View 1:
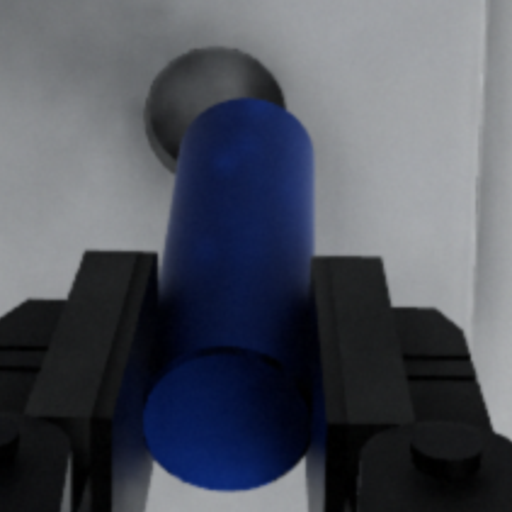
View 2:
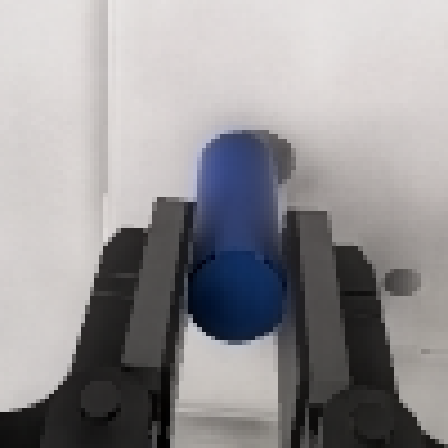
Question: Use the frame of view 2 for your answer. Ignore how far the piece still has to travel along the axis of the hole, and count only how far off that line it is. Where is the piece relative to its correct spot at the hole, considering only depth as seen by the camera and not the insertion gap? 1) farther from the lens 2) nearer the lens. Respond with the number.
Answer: 2

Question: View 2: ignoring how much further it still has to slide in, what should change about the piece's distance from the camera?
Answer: make it farther

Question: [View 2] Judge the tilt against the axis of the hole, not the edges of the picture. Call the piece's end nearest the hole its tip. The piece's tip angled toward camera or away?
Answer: away

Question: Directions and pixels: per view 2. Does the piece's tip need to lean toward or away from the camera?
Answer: It needs to lean toward the camera.

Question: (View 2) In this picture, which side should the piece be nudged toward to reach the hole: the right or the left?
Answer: It should be nudged toward the right.

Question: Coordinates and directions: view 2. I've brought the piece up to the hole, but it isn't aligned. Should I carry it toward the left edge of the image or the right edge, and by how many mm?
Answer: The right edge, 3.9 mm

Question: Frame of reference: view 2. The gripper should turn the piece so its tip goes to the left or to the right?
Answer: So the tip goes to the right.

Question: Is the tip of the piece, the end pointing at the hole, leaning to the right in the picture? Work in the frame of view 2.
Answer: No
